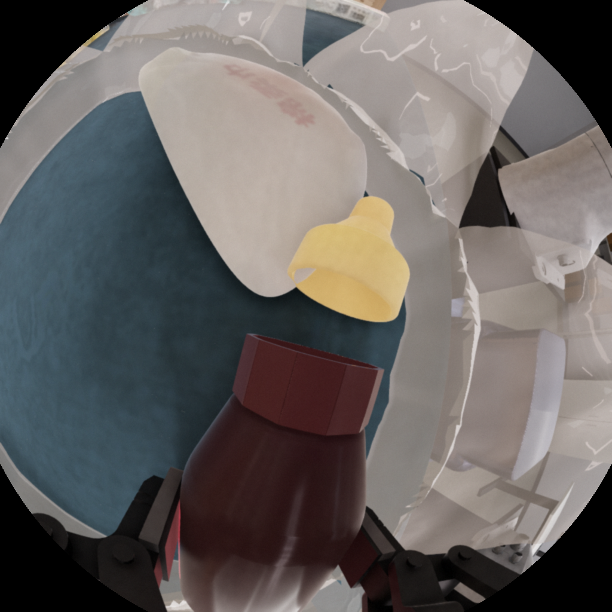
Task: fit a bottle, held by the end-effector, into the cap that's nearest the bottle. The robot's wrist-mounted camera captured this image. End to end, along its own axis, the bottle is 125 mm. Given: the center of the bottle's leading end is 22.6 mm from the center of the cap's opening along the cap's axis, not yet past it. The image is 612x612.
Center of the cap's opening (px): [340, 297]
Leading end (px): [315, 351]
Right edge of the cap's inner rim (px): [389, 318]
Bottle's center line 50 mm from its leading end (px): [272, 499]
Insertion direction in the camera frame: [0.41, -0.89, 0.22]
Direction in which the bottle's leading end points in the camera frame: [0.26, -0.96, 0.12]
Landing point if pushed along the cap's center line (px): [347, 278]

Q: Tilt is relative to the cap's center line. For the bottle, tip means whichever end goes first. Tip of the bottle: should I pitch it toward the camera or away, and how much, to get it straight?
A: Away, 7°

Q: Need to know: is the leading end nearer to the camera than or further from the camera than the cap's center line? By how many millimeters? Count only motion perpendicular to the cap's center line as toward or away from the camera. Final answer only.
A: Nearer, 18.4 mm

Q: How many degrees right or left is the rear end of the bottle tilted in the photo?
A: 9° right.

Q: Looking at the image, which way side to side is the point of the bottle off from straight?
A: Left
